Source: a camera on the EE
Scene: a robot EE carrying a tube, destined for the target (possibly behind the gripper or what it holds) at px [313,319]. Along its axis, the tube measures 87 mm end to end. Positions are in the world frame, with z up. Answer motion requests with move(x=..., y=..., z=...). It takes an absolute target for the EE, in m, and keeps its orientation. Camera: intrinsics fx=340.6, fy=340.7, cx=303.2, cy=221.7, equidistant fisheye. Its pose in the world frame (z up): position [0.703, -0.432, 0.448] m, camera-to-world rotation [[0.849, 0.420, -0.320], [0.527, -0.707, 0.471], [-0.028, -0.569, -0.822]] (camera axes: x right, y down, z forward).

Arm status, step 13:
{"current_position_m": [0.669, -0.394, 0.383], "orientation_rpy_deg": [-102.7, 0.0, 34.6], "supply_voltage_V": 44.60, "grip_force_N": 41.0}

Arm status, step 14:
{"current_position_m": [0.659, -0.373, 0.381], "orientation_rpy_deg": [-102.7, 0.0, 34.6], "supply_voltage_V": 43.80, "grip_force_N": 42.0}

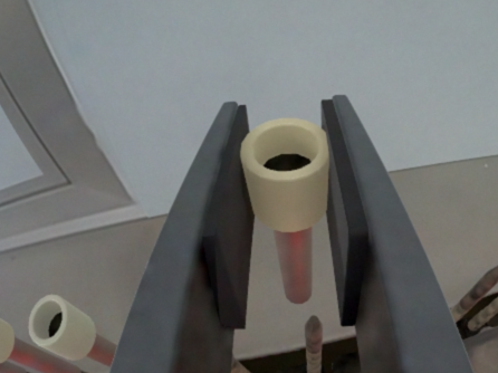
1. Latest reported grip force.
42.0 N

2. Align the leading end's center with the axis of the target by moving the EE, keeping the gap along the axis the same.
move(x=0.671, y=-0.379, z=0.381)

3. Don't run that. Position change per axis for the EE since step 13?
[-0.010, 0.021, -0.002]
